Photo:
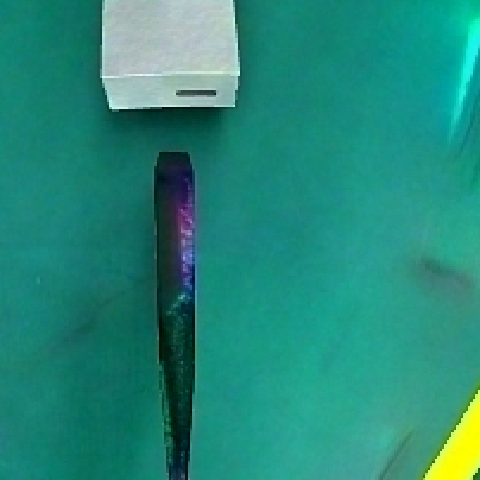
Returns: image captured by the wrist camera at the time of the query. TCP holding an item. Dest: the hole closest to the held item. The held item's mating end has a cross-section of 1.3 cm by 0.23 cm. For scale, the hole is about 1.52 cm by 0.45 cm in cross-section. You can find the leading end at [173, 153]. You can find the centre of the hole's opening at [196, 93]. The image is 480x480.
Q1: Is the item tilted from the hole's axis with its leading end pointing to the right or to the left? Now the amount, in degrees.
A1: 0.0°

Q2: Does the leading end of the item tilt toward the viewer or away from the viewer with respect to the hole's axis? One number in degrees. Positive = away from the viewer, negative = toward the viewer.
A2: 7.6

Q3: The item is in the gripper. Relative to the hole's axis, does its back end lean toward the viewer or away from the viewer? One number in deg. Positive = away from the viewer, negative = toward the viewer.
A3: -7.6

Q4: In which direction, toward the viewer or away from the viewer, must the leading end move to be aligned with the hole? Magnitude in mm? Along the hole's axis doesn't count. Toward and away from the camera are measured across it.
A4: away, 15.0 mm

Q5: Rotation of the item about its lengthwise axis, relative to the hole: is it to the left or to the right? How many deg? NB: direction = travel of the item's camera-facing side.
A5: Unclear from this view: somewhere between 6.0° left and 23.0° right. A closer look or another angle would help.

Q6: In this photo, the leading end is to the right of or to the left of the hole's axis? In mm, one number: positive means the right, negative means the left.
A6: -8.8

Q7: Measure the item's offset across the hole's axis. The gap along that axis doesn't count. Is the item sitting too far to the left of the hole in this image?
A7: Yes

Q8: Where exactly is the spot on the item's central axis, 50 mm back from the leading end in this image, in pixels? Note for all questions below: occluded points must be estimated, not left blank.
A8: [176, 283]

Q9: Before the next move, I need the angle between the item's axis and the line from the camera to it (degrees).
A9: 56.3°

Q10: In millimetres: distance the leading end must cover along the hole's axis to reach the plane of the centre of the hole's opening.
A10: 35.2 mm

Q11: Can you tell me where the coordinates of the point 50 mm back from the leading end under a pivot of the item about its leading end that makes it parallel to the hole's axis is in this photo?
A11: [176, 289]

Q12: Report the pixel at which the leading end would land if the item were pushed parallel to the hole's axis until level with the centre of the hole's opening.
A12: [171, 73]

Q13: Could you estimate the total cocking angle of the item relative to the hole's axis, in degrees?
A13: 7.6°
